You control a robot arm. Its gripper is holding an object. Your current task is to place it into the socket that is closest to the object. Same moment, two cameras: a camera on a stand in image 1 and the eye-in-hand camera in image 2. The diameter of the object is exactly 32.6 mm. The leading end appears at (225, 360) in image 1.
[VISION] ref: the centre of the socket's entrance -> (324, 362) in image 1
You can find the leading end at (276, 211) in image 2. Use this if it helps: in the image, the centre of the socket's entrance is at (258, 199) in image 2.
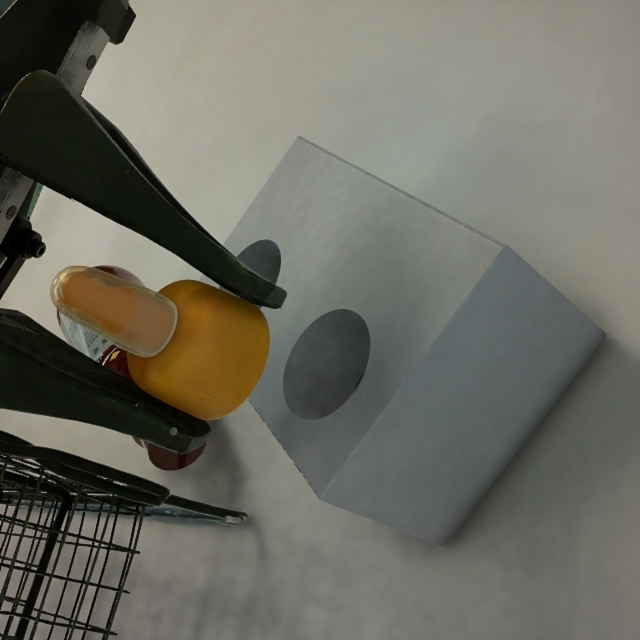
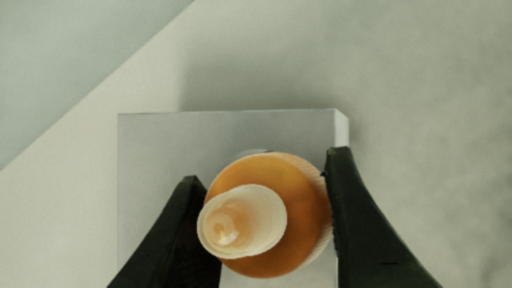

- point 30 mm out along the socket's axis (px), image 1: (244, 319)
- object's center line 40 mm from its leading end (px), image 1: (96, 299)
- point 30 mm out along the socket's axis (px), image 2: (230, 209)
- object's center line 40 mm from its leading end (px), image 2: (230, 217)
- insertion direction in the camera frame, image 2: [0.26, 0.01, 0.97]
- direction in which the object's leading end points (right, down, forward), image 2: [0.27, 0.10, 0.96]
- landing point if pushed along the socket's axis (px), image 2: (294, 202)
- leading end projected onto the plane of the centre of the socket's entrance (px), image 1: (298, 396)

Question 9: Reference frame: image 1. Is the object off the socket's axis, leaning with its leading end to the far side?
yes

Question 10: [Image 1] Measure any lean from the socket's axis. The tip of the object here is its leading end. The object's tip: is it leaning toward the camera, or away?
away

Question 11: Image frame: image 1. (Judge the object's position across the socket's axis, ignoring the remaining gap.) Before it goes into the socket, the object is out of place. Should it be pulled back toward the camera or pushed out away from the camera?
Pulled back

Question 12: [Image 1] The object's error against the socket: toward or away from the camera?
Away

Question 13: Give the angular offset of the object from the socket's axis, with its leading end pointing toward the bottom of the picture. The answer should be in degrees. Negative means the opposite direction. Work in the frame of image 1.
0

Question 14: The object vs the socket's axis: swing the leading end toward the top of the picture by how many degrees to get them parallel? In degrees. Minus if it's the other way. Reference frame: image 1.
0

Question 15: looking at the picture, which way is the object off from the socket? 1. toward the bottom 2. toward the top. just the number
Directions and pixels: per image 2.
1
